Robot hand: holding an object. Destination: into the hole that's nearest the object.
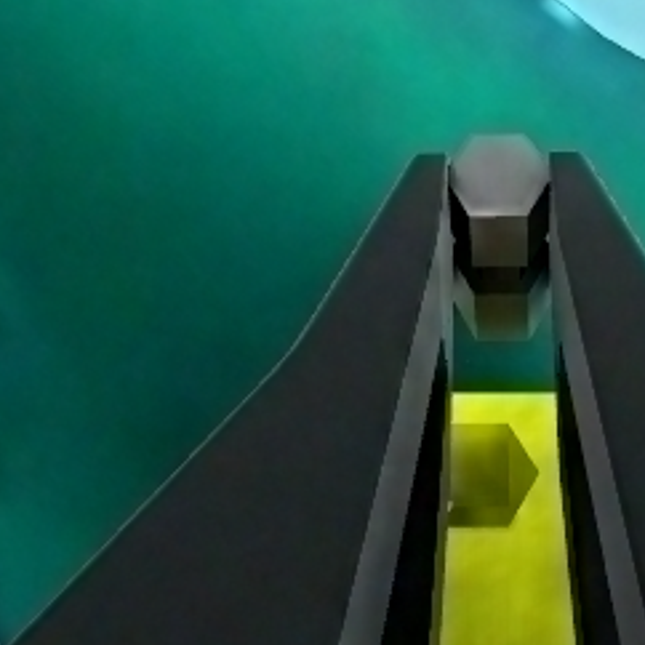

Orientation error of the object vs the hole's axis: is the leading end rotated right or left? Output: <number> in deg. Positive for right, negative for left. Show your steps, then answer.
Leading end at [502, 300]
20 mm back along its center line: [497, 168]
If it were straight, that would be at [498, 126]
The difference has a component of 2.4 px left
At about 10.92 px/mm, that's 2.4 / 10.92 = 0.2 mm
Its back end leans asin(0.2 / 20) = 1° that way, so its leading end points right
=> +1
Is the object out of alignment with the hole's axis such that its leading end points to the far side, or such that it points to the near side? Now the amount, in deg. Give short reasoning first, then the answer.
If it were straight, the object would be seen about 46° from end-on
It's seen about 32° from end-on
Its back end leans 46 - 32 = 14° to the near side, so its leading end points to the far side
=> Far side, 14°
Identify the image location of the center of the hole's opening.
[476, 472]
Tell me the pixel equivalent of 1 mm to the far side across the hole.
8.8
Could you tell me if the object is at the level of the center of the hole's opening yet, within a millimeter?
No
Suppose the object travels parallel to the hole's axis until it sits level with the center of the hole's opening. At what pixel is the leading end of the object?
[507, 476]
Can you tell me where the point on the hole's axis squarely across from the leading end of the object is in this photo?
[470, 297]
